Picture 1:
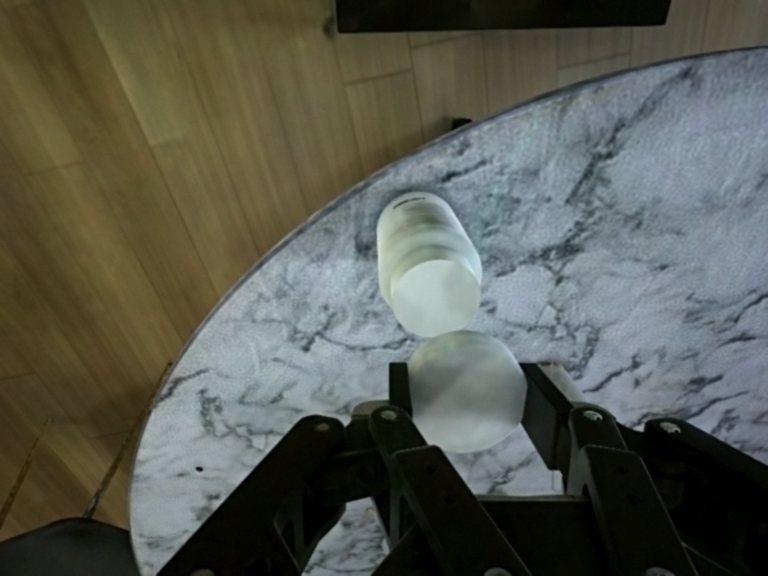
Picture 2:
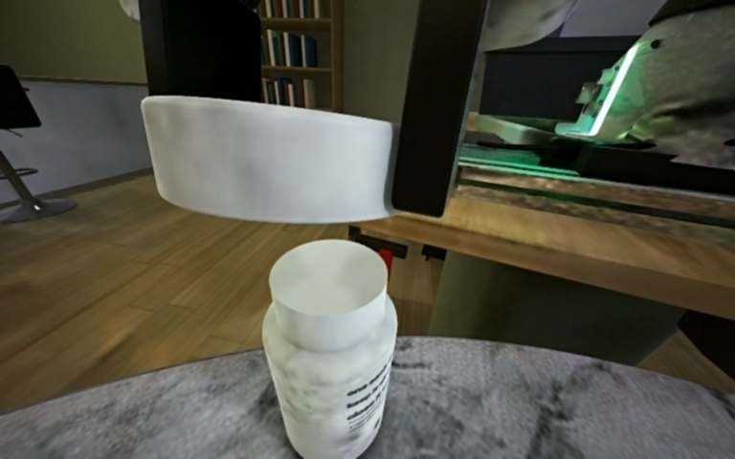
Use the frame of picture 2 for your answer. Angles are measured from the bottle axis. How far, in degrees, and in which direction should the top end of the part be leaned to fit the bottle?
5° to the left

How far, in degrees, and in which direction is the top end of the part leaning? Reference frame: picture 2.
5° to the right

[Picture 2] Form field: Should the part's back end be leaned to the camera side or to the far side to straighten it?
The back end should be leaned 8° to the camera side.

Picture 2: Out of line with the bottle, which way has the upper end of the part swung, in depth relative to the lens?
Away from the lens

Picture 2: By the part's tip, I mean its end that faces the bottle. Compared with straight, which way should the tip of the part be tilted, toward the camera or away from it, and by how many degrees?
Away from the camera, 8°

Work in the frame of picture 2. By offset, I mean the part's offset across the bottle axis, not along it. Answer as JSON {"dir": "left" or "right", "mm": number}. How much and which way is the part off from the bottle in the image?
{"dir": "left", "mm": 5.4}

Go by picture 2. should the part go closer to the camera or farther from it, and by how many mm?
farther from the camera, 17.3 mm

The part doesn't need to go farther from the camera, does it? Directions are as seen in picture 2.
Yes, it does.

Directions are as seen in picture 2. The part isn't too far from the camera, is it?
No, it isn't.
